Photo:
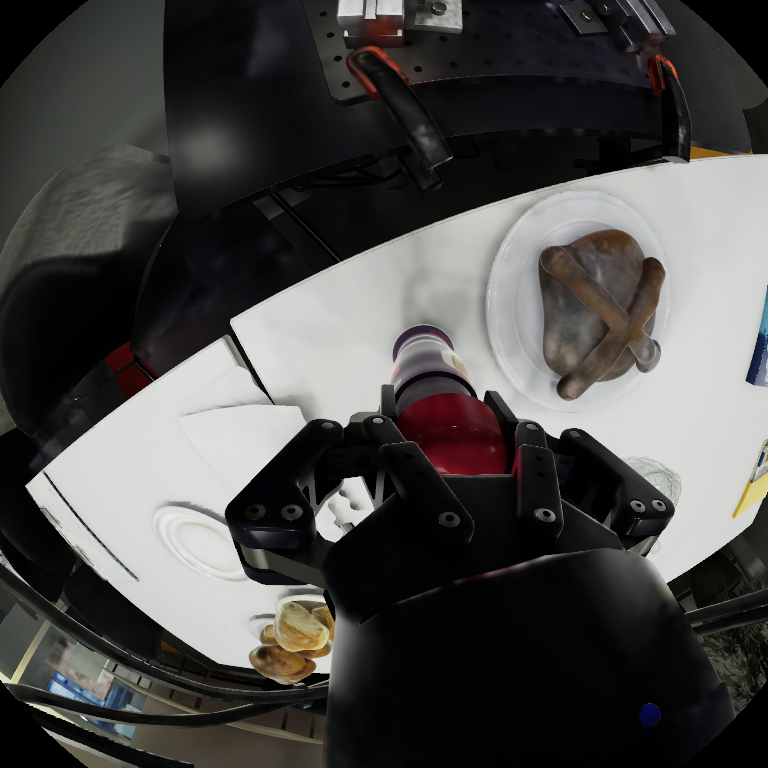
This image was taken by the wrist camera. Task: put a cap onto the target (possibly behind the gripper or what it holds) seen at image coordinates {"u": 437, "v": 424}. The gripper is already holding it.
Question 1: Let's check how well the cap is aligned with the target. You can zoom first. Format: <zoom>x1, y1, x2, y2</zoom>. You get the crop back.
<zoom>370, 350, 550, 530</zoom>
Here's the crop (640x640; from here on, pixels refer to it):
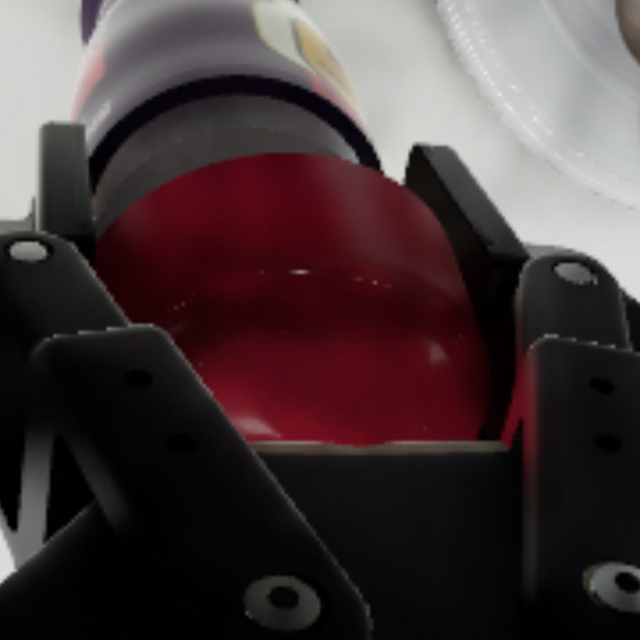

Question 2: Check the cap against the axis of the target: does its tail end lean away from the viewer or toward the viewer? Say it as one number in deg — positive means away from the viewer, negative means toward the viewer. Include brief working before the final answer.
Leading end at (266, 313)
20 mm back along its center line: (286, 426)
If it were straight, that would be at (285, 408)
The difference has a component of 19.1 px away from the viewer
At about 6.65 px/mm, that's 19.1 / 6.65 = 2.9 mm
Its tail end leans asin(2.9 / 20) = 8° that way, so its leading end points toward the viewer
=> 8
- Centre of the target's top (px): (239, 264)
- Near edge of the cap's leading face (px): (234, 155)
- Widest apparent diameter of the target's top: 300 px
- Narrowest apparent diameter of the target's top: 253 px
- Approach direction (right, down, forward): [0.04, -0.40, 0.91]

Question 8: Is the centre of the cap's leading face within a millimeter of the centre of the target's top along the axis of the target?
No
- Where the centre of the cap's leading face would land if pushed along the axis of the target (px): (254, 259)
